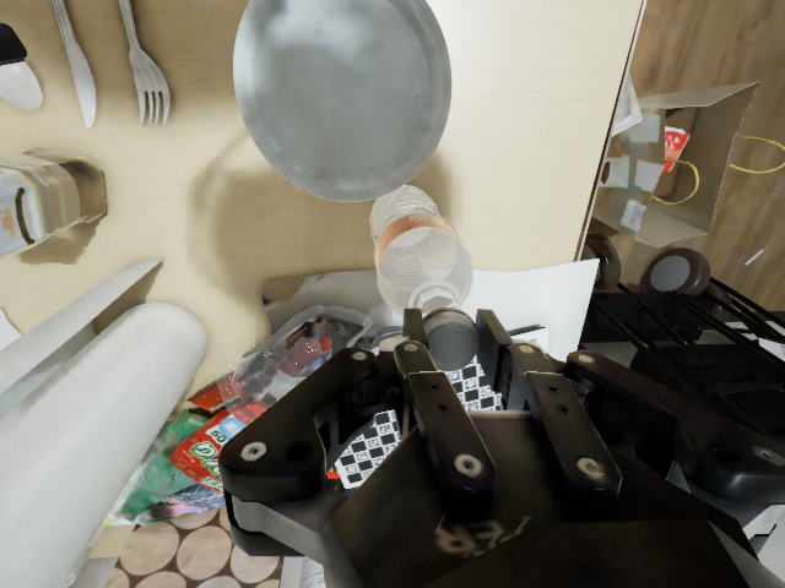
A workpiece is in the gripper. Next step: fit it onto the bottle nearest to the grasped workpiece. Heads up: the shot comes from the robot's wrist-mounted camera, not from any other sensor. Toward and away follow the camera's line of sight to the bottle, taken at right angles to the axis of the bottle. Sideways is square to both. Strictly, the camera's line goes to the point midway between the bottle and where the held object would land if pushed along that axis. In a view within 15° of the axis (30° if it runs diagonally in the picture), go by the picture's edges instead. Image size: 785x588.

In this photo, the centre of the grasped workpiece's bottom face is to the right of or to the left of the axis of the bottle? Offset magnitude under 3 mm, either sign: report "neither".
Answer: neither
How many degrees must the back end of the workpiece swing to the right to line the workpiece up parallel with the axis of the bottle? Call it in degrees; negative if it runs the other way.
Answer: 0
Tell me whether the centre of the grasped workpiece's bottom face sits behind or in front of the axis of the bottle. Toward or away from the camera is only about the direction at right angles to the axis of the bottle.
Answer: In front
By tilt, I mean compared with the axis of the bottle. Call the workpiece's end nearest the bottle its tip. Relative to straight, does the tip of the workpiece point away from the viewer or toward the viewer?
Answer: away
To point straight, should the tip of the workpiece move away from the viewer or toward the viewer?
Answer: toward
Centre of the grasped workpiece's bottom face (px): (446, 336)
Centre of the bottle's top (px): (437, 312)
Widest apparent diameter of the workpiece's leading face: 62 px
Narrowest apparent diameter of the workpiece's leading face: 56 px
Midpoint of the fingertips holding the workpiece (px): (445, 327)
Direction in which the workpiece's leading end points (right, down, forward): [-0.02, -0.32, 0.95]
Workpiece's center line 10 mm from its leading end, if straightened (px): (451, 348)
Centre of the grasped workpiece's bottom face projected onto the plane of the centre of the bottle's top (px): (434, 305)
